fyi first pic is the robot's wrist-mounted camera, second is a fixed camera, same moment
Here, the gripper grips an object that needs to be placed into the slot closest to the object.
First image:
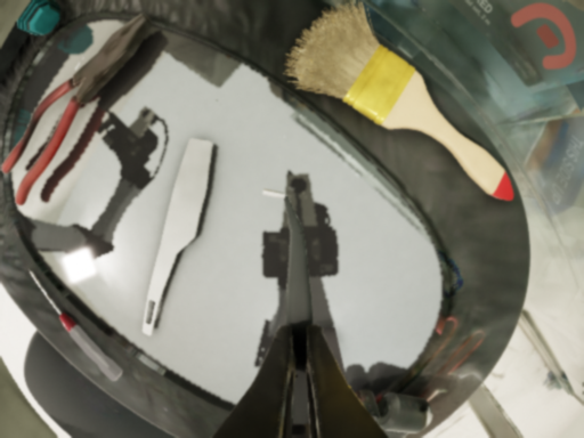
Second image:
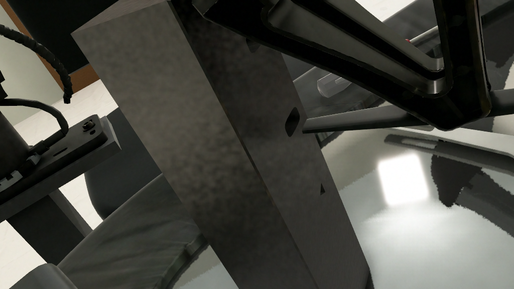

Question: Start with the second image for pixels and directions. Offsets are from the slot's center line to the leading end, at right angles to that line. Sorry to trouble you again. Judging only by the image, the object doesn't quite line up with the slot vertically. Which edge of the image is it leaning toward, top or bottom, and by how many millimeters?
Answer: Bottom, 2.1 mm

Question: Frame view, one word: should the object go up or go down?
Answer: up

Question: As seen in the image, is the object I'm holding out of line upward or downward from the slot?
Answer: downward

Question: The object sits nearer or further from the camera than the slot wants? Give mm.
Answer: Nearer, 3.7 mm.

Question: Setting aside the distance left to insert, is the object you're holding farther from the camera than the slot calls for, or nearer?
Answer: Nearer

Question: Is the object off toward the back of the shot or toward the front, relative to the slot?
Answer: Toward the front
